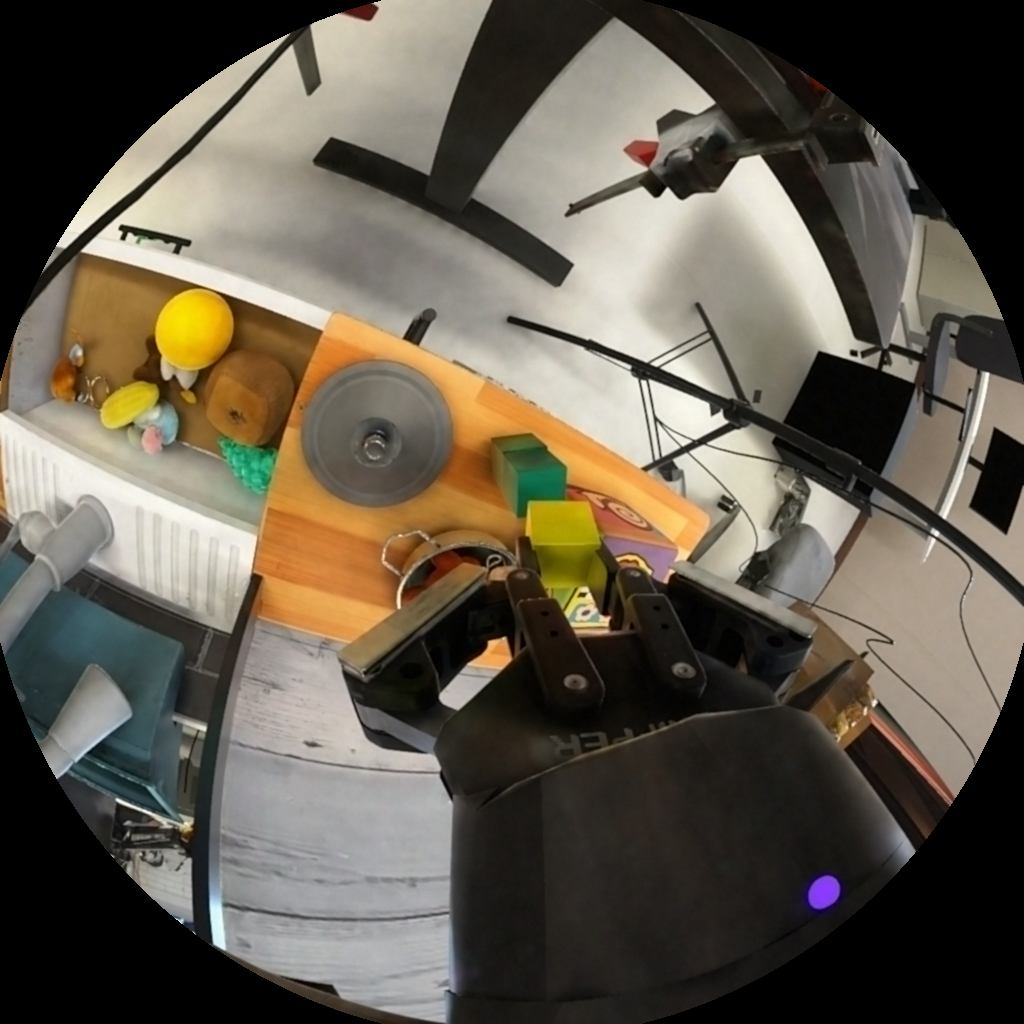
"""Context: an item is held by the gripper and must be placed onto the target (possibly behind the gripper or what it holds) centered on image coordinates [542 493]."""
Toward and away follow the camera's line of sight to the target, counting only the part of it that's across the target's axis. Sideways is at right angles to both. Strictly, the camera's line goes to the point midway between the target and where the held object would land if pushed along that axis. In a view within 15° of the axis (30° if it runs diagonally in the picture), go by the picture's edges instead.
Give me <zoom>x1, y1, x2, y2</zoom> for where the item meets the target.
<zoom>460, 410, 630, 580</zoom>
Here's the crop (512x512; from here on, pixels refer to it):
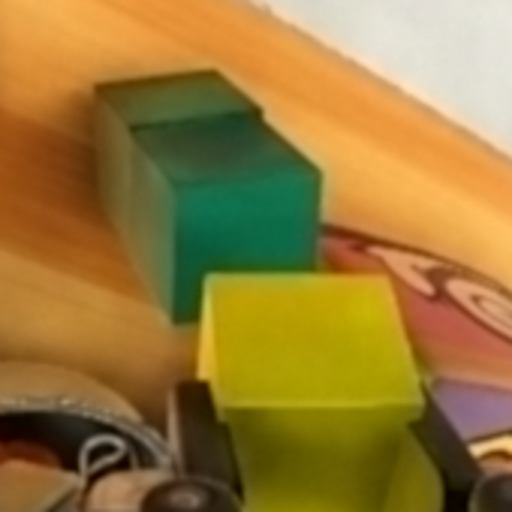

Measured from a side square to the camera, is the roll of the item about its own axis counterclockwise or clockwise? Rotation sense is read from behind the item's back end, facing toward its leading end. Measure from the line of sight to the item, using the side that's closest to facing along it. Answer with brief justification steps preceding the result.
Across its leading end, its midline runs from (200,343) to (372,344)
Square to the camera, that would run from (201,359) to (373,328)
So it's rolled about 14° clockwise
Answer: Clockwise

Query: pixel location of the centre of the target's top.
(248,250)

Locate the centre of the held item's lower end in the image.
(287,344)

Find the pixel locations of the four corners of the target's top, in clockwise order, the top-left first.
(174,186), (326,169), (314,307), (171,329)

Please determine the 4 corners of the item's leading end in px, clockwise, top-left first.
(206,273), (387,275), (357,405), (194,406)

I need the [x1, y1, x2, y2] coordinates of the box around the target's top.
[171, 169, 326, 329]

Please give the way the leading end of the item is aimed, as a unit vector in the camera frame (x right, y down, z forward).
[-0.03, -0.66, 0.75]

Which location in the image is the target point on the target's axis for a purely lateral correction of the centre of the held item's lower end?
(311,324)

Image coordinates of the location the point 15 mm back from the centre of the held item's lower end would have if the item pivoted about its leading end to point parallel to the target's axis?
(325,393)

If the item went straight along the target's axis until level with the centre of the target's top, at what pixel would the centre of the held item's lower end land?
(227,267)
